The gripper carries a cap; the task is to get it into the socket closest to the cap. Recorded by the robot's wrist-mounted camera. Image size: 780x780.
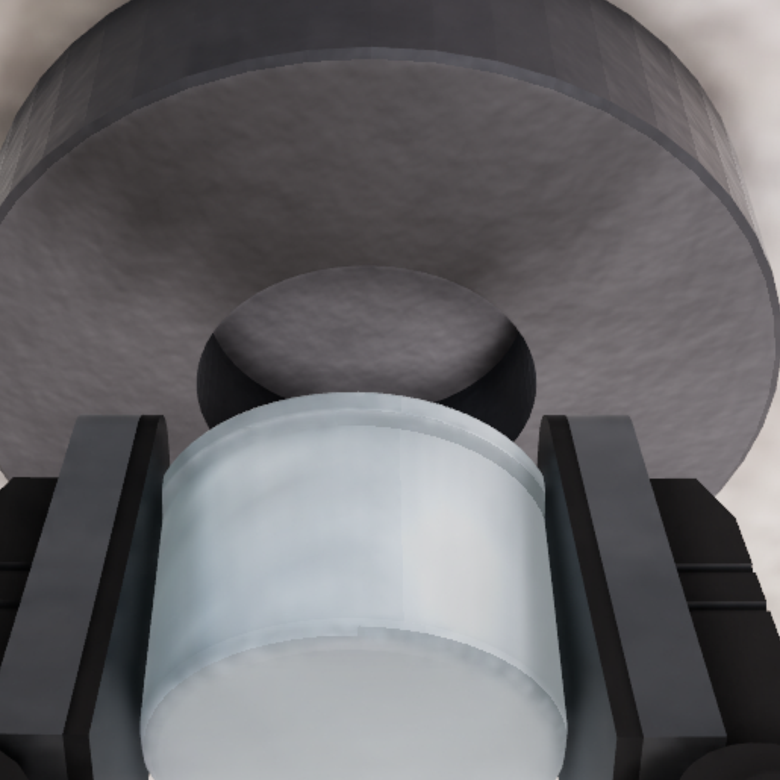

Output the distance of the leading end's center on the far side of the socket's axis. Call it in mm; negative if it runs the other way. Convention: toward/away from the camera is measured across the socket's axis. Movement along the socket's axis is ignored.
-12
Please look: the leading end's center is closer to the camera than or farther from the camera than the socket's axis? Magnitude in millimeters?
Closer, 12 mm
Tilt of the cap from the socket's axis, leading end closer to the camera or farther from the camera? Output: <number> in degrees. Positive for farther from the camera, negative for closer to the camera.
0
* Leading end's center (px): [353, 527]
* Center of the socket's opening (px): [366, 391]
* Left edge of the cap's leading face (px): [152, 527]
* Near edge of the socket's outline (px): [366, 265]
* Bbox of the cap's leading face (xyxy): [153, 389, 555, 643]
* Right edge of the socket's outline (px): [536, 391]
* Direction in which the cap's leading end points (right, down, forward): [0.02, -0.65, 0.76]
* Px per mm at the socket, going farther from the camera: 6.7
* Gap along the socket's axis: 27 mm
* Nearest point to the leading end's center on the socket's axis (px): [367, 613]
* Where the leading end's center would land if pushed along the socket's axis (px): [353, 305]
